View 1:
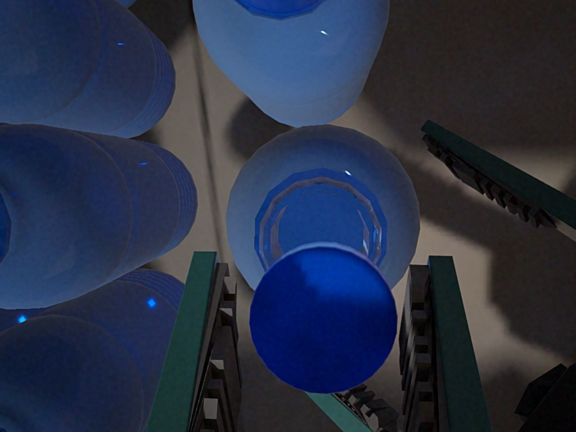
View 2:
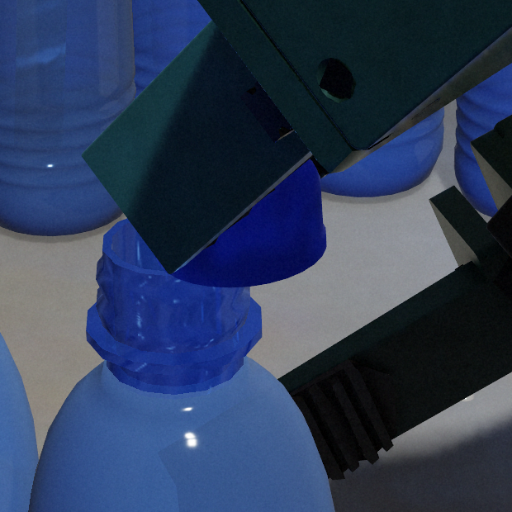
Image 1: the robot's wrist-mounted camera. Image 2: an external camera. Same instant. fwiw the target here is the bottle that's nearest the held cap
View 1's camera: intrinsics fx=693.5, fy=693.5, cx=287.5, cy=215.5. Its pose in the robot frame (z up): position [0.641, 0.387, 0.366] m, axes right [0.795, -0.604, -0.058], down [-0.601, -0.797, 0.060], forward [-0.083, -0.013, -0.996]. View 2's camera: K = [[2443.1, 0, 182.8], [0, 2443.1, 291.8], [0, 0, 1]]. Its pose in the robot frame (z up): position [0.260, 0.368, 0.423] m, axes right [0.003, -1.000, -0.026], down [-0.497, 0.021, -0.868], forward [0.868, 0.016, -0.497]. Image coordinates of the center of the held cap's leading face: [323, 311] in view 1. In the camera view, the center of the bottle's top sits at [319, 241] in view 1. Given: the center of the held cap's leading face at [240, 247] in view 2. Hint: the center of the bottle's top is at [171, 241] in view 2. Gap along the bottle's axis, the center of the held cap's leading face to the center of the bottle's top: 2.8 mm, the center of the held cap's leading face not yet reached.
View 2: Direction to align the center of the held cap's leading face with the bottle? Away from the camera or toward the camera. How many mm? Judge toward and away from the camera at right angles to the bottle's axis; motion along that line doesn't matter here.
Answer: Away, 8.0 mm

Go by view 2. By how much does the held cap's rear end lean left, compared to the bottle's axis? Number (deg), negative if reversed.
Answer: 3

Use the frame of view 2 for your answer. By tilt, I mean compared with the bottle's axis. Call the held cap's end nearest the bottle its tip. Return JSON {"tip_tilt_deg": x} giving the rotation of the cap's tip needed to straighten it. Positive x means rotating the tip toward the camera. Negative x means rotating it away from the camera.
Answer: {"tip_tilt_deg": -2}

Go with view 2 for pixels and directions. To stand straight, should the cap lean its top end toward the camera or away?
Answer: toward

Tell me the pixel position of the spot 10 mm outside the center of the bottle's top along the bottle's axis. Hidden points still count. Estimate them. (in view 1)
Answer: [319, 246]

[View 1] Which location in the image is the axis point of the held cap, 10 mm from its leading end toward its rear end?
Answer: [323, 318]

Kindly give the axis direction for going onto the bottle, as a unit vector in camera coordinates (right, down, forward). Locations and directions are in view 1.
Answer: [0.06, -0.06, 1.00]

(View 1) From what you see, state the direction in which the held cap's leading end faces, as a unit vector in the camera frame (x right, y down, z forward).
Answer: [0.06, 0.01, 1.00]

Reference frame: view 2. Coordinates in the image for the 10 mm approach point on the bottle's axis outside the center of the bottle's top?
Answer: [169, 190]

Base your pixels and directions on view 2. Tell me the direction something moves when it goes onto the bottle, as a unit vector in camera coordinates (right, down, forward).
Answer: [0.03, 0.87, 0.50]

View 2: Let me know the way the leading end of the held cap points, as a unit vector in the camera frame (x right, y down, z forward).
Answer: [0.08, 0.88, 0.46]

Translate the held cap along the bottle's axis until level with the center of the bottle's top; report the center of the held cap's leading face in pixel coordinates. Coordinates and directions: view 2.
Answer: [241, 262]

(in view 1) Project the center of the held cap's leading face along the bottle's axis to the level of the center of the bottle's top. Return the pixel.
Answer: [323, 309]

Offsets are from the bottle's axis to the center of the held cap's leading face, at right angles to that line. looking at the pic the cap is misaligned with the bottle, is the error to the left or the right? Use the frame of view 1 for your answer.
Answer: to the right

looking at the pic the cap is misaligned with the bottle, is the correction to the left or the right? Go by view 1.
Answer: to the left

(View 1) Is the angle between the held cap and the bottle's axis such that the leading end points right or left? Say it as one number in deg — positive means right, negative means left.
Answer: 0

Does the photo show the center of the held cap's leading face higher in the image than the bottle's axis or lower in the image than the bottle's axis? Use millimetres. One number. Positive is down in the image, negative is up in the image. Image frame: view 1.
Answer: 14.3

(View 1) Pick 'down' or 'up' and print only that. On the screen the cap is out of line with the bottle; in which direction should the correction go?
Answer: up
